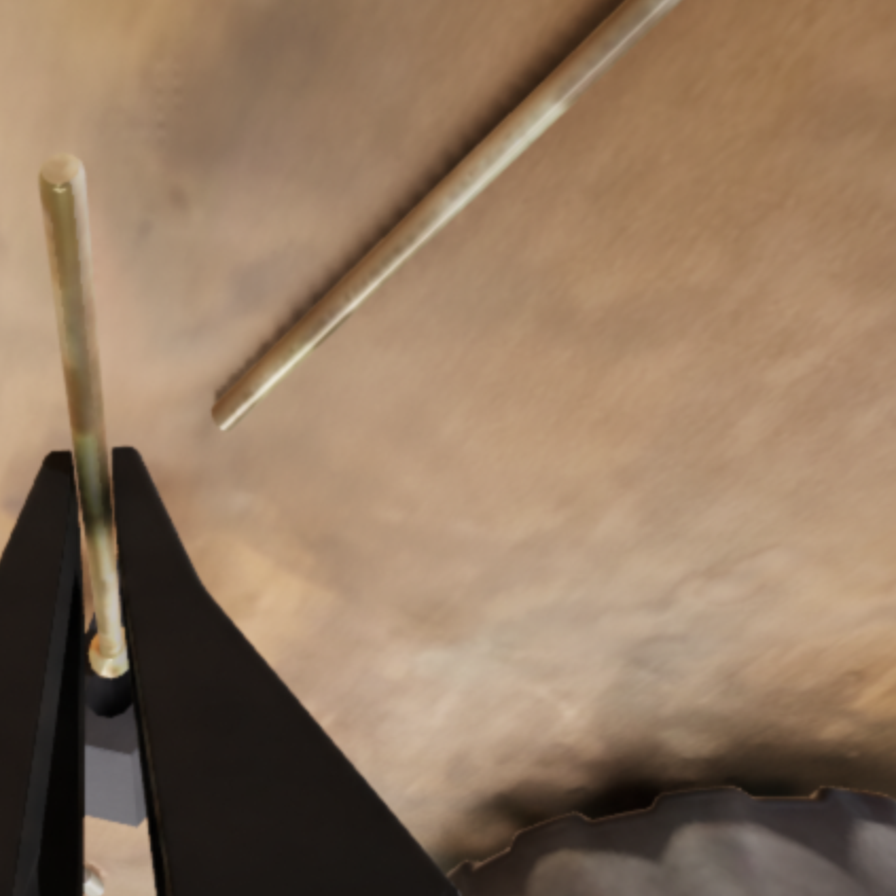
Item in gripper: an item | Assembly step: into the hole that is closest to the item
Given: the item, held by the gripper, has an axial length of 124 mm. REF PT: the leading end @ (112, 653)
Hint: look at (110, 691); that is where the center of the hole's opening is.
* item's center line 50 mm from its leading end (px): (99, 536)
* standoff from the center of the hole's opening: 6.4 mm
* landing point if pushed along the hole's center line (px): (114, 672)
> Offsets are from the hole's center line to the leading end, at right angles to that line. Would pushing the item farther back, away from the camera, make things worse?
Yes
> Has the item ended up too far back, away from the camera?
Yes
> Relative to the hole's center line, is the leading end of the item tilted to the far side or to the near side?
far side
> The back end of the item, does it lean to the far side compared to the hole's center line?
no
